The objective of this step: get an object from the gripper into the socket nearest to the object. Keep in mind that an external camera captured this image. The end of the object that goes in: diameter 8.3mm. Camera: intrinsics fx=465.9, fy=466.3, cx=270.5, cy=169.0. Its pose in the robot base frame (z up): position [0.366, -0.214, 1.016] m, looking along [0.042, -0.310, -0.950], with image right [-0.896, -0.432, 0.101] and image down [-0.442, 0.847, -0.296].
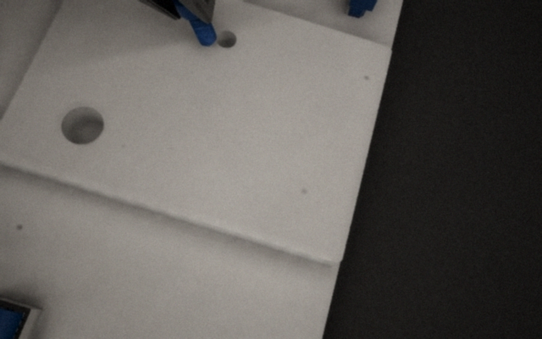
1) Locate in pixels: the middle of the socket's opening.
(226, 39)

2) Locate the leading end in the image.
(207, 38)

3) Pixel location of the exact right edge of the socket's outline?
(236, 39)

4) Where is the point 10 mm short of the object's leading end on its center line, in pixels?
(201, 24)

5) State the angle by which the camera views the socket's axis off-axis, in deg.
33°

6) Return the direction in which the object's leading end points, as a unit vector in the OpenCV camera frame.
[0.16, 0.36, 0.92]

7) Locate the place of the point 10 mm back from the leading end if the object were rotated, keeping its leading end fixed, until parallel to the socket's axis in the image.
(207, 25)

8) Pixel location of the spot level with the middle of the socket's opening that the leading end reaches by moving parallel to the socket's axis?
(208, 42)

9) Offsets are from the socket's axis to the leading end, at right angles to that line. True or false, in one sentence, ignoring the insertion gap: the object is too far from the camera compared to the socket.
False, it is not too far from the camera.

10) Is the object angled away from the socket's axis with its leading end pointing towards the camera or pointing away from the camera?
Towards

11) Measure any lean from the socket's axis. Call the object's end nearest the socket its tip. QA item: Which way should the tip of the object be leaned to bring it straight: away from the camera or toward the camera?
The tip should be leaned 5° away from the camera.

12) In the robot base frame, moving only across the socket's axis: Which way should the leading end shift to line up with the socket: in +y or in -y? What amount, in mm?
-y, 5.8 mm

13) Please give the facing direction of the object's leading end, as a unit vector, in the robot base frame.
[-0.26, -0.05, -0.96]

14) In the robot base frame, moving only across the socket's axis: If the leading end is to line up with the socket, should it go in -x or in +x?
-x

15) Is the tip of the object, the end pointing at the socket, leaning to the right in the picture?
Yes

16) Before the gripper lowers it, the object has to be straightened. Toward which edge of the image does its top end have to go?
Right

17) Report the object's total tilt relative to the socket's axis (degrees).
15°
